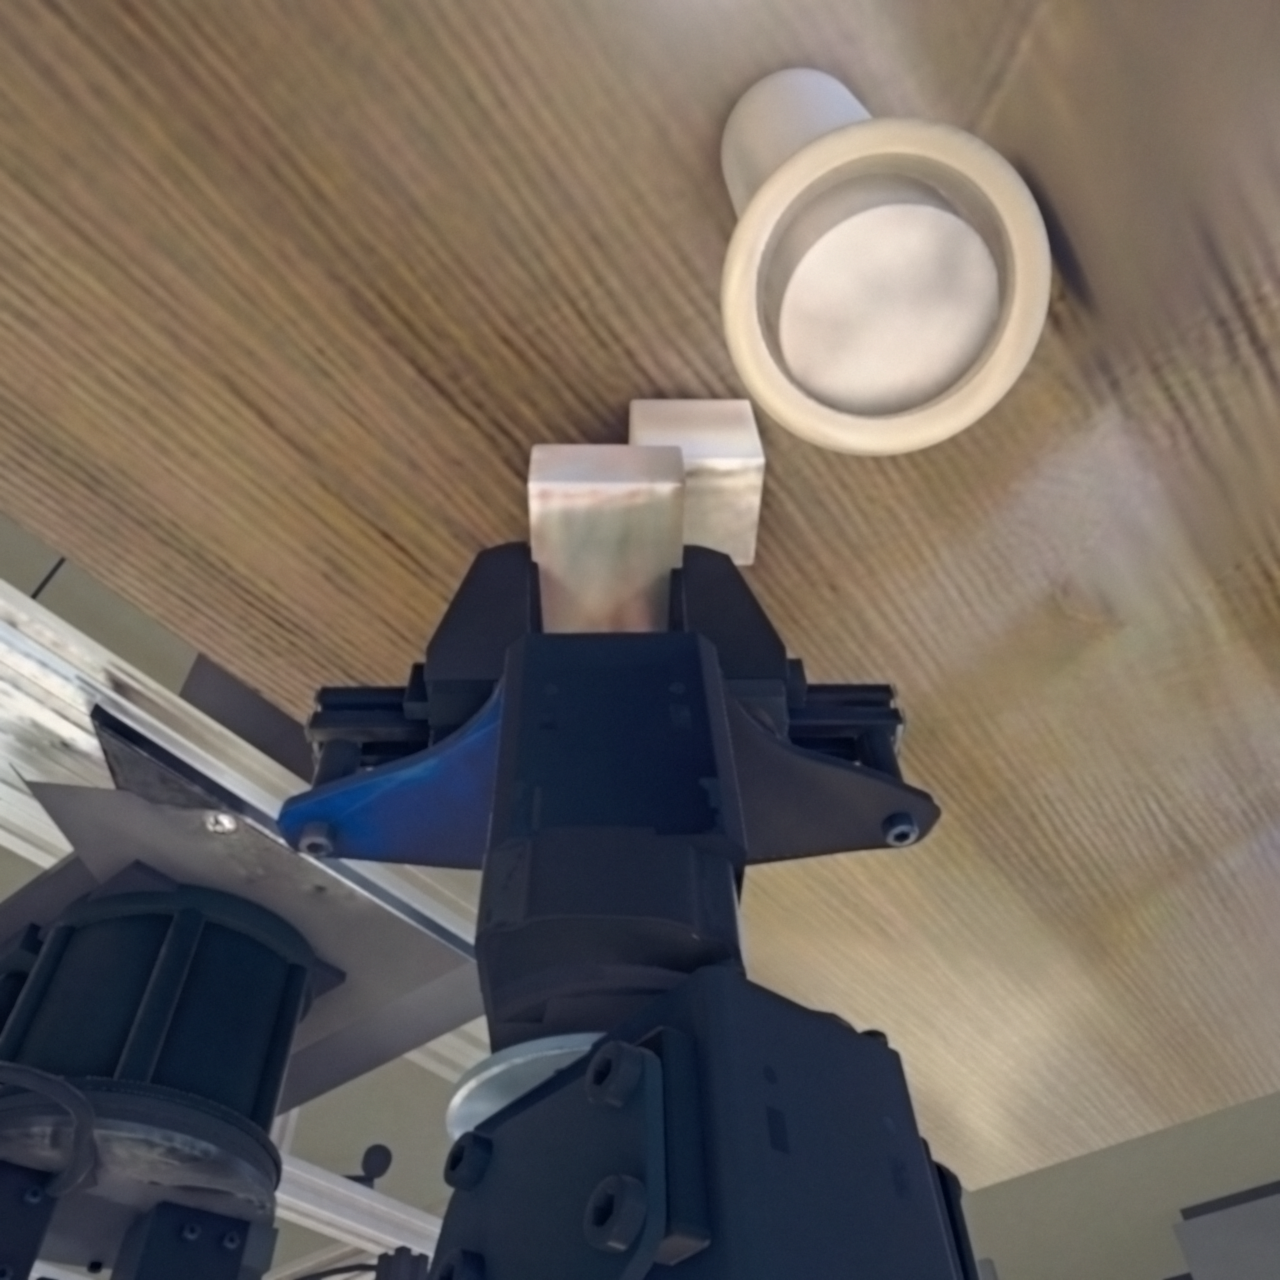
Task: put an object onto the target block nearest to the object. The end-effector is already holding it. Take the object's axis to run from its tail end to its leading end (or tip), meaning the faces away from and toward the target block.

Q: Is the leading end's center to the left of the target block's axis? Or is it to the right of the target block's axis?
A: left
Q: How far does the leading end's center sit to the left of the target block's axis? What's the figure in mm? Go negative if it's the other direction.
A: 20.1
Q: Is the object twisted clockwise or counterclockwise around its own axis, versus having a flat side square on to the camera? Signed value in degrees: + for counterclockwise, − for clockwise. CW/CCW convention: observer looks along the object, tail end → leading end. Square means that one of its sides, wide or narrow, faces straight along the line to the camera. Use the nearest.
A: -1
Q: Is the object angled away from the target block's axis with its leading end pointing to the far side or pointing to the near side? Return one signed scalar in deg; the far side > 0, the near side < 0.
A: 0
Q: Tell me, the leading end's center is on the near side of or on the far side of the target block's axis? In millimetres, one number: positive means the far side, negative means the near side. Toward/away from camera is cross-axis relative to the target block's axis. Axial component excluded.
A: 0.5
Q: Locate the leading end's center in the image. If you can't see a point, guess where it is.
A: [606, 570]
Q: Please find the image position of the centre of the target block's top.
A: [695, 515]
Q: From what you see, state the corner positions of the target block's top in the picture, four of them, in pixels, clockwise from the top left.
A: [632, 458], [765, 458], [753, 567], [630, 567]
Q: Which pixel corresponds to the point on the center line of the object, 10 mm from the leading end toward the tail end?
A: [607, 598]
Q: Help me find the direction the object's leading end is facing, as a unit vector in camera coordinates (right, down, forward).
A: [-0.03, -0.63, 0.78]
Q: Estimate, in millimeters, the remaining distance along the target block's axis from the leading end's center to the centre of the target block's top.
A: 17.9 mm
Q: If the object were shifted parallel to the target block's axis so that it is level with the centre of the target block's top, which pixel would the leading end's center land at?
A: [606, 524]
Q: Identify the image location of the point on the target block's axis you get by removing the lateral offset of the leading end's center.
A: [702, 561]
